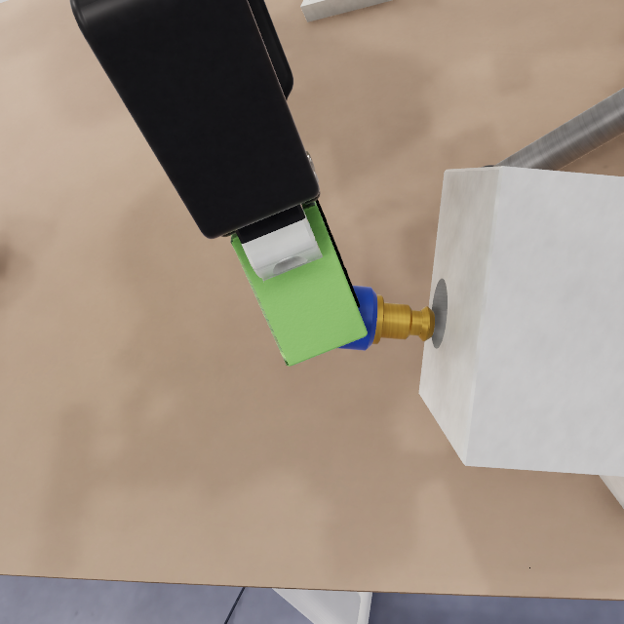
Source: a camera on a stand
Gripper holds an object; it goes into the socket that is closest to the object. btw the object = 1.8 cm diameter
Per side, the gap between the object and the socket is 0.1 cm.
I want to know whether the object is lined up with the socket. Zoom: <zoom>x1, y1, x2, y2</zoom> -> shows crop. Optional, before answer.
<zoom>310, 260, 460, 410</zoom>
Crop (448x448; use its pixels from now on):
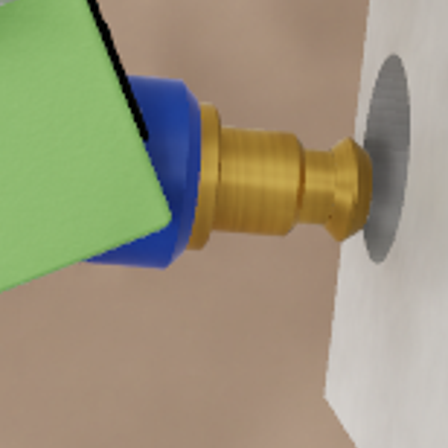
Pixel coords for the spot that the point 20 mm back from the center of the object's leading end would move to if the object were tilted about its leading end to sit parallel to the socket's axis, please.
[154, 175]
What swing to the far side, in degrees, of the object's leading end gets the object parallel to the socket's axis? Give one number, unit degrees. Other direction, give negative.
-1
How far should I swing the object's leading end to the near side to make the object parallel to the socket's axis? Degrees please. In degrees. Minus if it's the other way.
1
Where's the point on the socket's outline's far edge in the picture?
[362, 157]
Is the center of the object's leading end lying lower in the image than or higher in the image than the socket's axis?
lower
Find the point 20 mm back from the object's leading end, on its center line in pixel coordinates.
[155, 172]
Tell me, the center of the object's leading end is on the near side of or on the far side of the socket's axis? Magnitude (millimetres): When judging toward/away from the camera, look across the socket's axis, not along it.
far side, 1.1 mm
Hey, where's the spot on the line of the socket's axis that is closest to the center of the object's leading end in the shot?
[369, 157]
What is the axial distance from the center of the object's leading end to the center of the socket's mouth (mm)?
1.5 mm
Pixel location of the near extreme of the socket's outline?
[408, 159]
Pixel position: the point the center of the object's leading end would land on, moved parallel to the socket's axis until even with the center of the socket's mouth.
[379, 192]
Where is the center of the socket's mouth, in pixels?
[384, 158]
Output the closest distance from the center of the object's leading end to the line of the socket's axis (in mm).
3.4 mm
